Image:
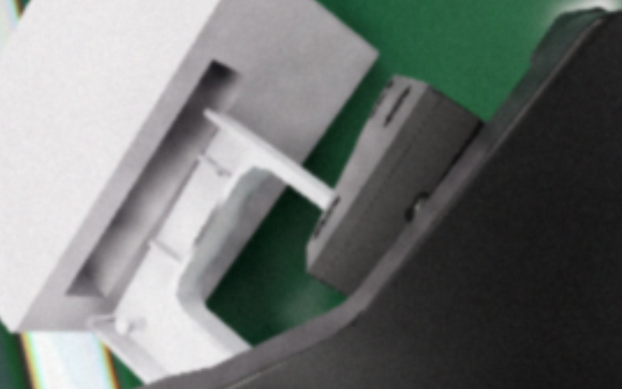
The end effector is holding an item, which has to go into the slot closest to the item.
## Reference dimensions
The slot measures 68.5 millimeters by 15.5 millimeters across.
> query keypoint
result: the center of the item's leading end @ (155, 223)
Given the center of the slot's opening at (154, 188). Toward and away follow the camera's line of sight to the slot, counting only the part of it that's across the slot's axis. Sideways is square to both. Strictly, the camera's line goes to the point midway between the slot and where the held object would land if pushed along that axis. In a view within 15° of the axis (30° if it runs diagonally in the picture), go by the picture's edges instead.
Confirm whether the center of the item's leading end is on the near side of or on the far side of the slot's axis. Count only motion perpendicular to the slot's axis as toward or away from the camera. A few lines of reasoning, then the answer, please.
Leading end at (155, 223), slot at (154, 188)
Gap along the axis ≈ 2.5 mm
Pushed straight in, it lands at (149, 217)
Its miss has a component of 16.6 px to the far side
Scale that way ≈ 2.34 px/mm
Offset = 16.6 / 2.34 = 7.1 mm
Answer: far side

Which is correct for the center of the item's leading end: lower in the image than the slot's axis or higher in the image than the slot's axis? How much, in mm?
lower, 5.9 mm

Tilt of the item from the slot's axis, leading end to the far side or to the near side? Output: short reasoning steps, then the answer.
If it were straight, the item would be seen about 56° from end-on
It's seen about 60° from end-on
Its back end leans 60 - 56 = 4° to the far side, so its leading end points to the near side
Answer: near side

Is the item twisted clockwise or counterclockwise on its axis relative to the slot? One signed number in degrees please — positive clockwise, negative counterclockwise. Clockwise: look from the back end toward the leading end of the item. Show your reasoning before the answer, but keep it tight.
Across its leading end, its midline runs from (98, 323) to (218, 112)
Matched to the slot, that would run from (96, 324) to (219, 112)
So it's rolled about 1° counterclockwise
Answer: -1

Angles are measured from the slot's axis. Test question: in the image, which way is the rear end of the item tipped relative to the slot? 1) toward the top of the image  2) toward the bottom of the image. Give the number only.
1

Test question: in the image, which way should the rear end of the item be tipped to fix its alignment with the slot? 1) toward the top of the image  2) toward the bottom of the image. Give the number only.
2

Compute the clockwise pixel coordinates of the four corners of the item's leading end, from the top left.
(206, 108), (229, 116), (111, 322), (84, 325)

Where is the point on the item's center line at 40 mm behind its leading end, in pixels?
(271, 319)

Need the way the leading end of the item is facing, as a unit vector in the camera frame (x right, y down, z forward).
[-0.72, -0.59, 0.37]

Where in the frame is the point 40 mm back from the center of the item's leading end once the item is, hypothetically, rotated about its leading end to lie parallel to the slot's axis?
(258, 327)
